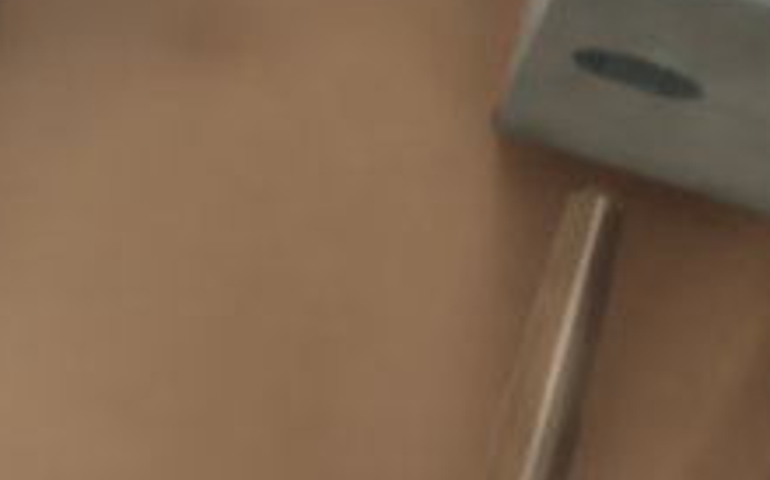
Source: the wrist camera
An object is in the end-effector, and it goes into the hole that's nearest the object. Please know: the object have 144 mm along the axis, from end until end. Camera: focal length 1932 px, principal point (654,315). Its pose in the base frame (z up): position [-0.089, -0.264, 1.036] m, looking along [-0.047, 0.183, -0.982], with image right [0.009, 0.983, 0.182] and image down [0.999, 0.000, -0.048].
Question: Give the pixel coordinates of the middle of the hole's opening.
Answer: (640,75)
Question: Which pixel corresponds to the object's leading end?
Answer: (603,189)
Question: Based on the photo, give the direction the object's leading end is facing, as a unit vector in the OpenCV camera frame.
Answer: [0.25, -0.96, 0.09]
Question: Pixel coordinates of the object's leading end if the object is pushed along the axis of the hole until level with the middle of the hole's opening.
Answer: (633,84)
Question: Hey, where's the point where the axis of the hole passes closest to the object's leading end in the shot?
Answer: (608,183)
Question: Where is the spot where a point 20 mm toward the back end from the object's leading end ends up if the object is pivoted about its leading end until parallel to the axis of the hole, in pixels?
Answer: (543,394)
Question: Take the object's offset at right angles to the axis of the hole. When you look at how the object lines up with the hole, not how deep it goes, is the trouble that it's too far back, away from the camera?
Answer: Yes
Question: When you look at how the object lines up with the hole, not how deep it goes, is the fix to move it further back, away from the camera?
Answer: No
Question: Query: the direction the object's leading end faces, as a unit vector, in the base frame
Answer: [-0.96, 0.26, 0.00]
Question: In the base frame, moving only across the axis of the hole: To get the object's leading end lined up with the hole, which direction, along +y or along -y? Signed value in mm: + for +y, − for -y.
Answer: 0
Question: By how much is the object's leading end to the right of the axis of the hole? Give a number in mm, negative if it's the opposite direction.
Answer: 0
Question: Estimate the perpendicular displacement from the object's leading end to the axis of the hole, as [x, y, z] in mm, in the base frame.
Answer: [-0.1, -0.2, 4.4]
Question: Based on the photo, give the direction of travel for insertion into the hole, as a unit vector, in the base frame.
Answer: [-0.96, 0.29, 0.00]
